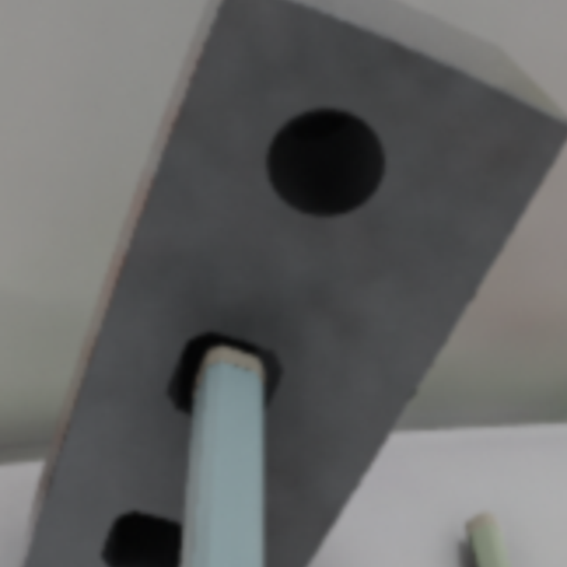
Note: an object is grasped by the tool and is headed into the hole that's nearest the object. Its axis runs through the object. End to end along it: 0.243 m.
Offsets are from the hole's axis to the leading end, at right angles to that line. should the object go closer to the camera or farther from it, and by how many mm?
farther from the camera, 5 mm
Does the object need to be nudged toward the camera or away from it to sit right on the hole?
Away from it
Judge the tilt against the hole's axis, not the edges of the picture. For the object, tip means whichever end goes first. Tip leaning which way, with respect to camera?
Away from the camera.
